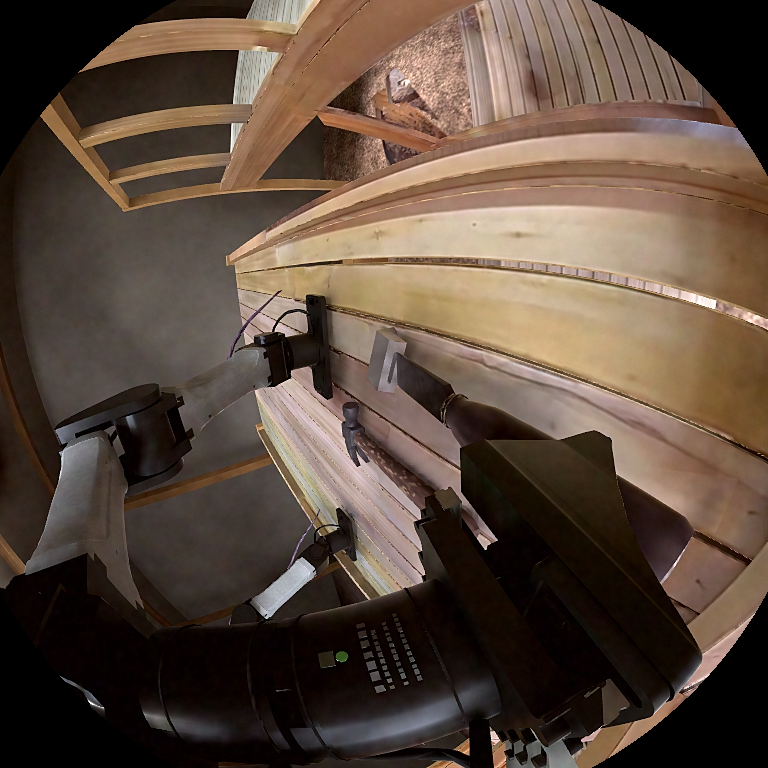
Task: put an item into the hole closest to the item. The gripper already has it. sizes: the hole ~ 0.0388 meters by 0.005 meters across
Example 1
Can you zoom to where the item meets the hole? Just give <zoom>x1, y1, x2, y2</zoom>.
<zoom>360, 330, 490, 460</zoom>
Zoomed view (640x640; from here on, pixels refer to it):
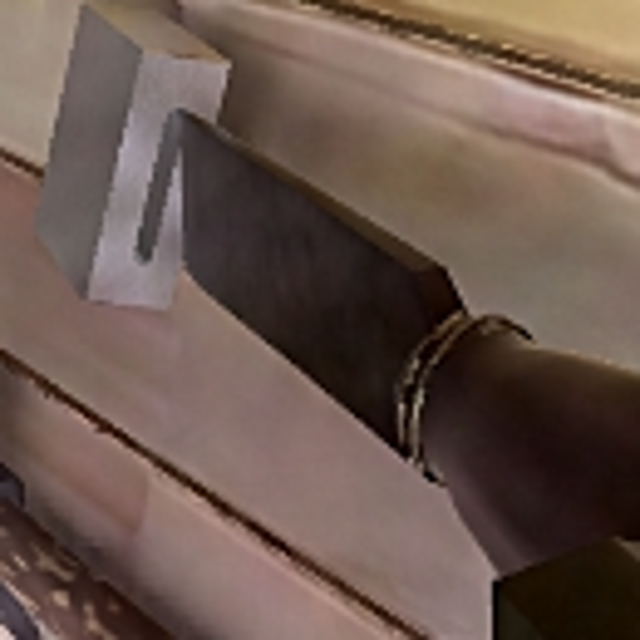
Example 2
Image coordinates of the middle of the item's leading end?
(182, 190)
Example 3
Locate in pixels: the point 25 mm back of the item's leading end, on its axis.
(227, 222)
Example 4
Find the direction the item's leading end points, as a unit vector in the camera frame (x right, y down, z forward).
[-0.33, -0.31, 0.89]
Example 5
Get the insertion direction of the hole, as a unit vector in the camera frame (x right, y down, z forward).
[-0.30, -0.38, 0.87]
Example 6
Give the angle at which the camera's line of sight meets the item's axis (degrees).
27.0°
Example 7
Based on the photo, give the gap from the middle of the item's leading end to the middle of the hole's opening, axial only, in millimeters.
15.8 mm
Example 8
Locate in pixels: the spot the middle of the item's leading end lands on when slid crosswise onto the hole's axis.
(182, 211)
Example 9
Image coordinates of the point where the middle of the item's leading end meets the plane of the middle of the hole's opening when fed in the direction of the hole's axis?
(159, 166)
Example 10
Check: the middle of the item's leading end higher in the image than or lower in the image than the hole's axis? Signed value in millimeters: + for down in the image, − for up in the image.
-5.2
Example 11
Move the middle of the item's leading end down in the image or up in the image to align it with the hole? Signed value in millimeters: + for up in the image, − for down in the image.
-5.2
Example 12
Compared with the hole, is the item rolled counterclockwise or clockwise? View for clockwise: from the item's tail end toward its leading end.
Counterclockwise
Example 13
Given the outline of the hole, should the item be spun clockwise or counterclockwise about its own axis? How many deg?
Clockwise, 14.6°
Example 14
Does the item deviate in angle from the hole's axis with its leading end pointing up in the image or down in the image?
Down
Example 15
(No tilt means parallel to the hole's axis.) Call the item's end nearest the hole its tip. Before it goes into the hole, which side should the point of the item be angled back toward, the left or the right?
It should be angled back toward the right.
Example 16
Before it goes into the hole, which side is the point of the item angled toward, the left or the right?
It's angled toward the left.
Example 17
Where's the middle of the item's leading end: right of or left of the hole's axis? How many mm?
0.0 mm
